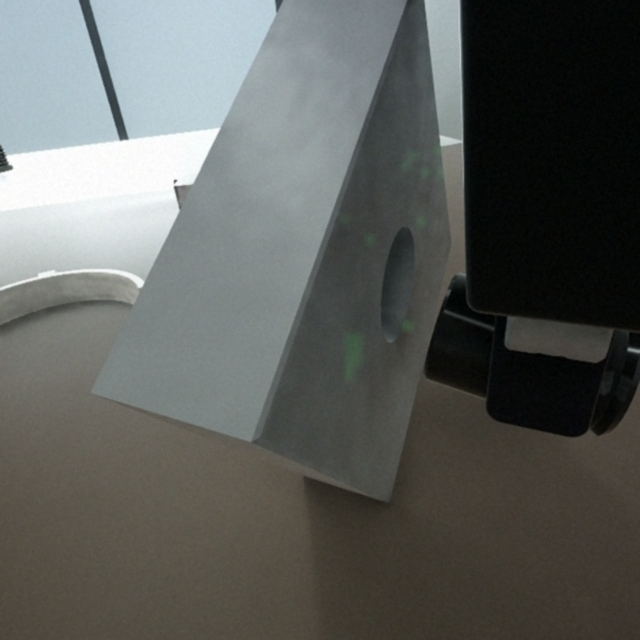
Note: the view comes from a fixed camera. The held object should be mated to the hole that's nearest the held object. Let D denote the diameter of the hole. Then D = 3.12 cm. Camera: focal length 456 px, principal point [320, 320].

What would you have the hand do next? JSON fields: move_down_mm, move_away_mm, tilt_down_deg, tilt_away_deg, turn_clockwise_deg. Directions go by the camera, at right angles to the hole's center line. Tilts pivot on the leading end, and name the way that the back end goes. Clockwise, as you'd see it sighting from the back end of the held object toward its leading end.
{"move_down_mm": -9.4, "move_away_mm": -5.8, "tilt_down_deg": -8, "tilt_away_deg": -4, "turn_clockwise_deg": 0}
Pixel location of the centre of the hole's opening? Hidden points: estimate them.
[399, 285]
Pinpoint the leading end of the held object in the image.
[439, 325]
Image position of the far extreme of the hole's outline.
[412, 288]
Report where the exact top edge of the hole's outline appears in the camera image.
[408, 227]
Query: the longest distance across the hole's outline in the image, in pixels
117 px
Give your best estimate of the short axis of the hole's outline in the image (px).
30 px
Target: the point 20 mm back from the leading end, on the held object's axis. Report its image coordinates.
[516, 348]
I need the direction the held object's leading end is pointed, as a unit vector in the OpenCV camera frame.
[-0.90, -0.29, 0.32]
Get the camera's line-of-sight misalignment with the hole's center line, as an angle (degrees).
75°
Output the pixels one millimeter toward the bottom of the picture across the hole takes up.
3.7
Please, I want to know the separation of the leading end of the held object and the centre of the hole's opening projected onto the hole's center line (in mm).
11.2 mm
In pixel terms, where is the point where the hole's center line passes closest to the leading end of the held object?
[441, 290]
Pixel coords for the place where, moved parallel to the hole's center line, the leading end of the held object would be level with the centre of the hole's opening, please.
[399, 319]
